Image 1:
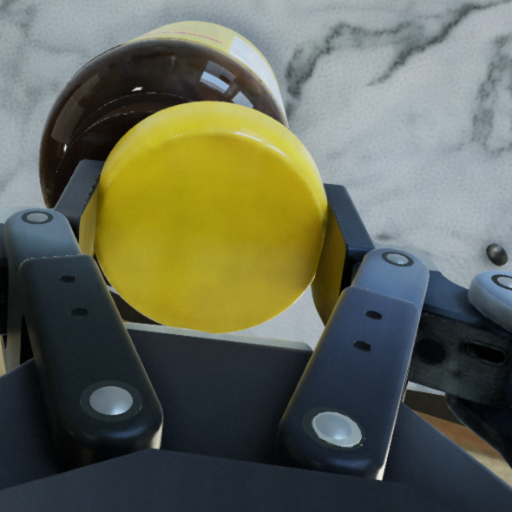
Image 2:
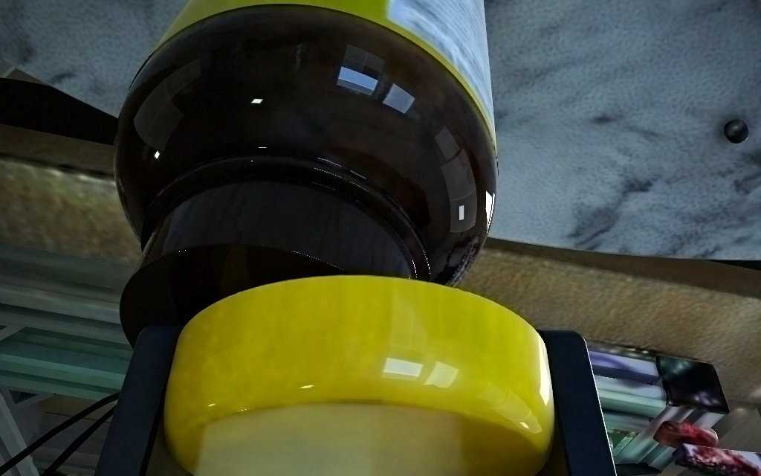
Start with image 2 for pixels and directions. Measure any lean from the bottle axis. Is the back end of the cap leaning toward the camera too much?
No
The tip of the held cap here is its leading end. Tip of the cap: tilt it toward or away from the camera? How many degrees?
Away, 9°
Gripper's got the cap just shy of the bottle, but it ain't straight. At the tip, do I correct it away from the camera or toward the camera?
Away
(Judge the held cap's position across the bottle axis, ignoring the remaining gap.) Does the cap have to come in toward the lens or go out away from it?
out
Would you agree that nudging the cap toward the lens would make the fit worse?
Yes
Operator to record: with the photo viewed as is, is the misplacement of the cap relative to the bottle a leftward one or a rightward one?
Rightward
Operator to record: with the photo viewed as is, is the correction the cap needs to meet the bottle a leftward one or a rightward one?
Leftward
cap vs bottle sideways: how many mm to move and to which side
16 mm, left
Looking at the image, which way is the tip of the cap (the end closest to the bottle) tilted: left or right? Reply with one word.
left
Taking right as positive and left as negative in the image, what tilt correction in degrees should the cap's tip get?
6°
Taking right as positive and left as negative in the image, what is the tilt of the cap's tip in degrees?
-6°
